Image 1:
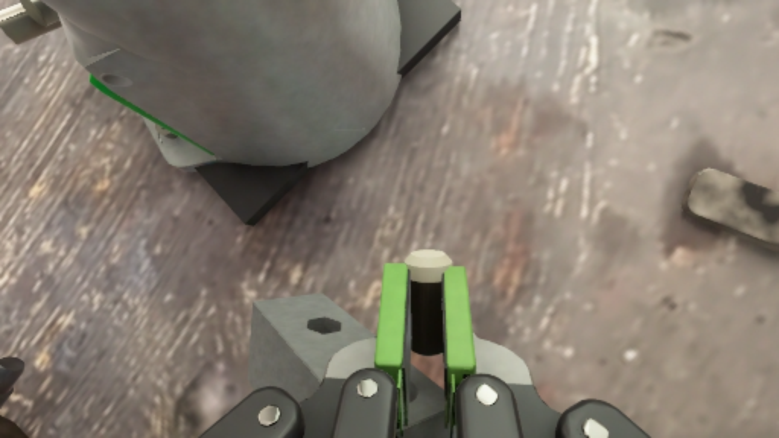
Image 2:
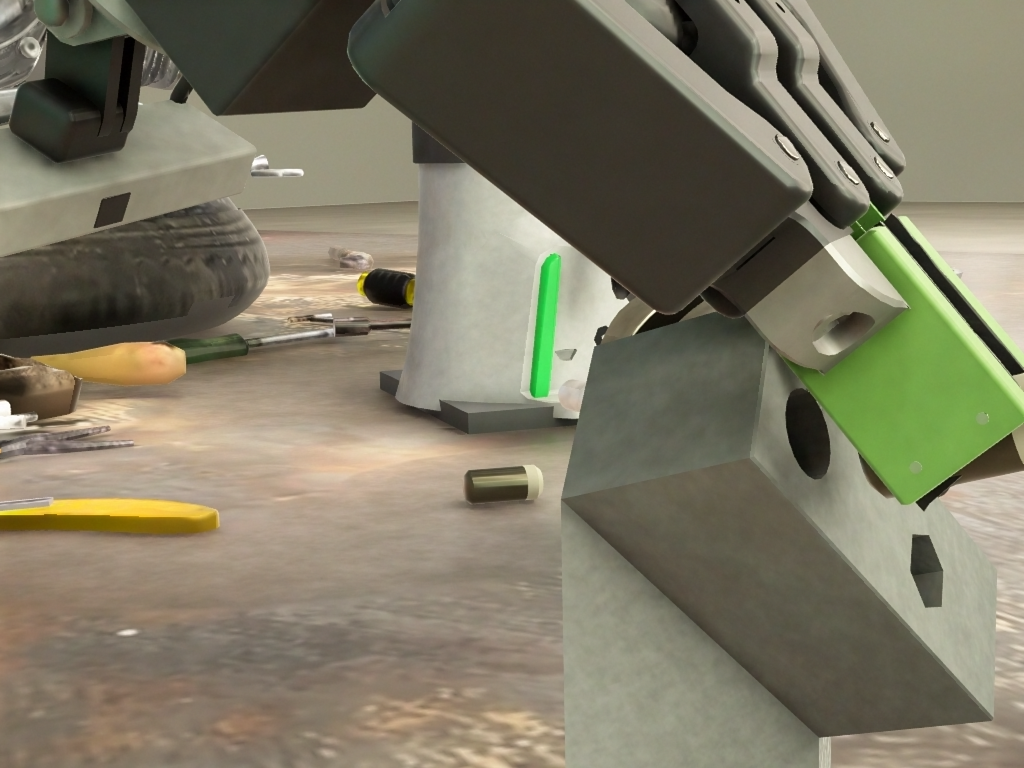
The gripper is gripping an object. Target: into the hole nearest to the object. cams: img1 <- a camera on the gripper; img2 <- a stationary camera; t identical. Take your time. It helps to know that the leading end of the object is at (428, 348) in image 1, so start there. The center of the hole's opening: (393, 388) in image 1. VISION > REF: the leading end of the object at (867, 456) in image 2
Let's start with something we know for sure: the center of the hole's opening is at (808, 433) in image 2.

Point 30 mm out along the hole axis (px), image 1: (406, 295)
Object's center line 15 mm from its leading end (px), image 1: (428, 301)
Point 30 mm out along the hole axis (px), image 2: (984, 393)
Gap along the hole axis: 12.6 mm
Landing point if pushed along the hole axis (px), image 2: (794, 472)
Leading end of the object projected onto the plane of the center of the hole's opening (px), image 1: (422, 385)

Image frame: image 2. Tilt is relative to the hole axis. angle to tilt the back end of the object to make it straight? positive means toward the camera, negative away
+8°

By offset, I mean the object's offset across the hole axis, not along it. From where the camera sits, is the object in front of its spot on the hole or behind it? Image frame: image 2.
in front

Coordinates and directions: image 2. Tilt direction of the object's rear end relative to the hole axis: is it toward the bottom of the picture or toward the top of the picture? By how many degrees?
0 deg

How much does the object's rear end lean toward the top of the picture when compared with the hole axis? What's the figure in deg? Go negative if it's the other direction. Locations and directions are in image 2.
0
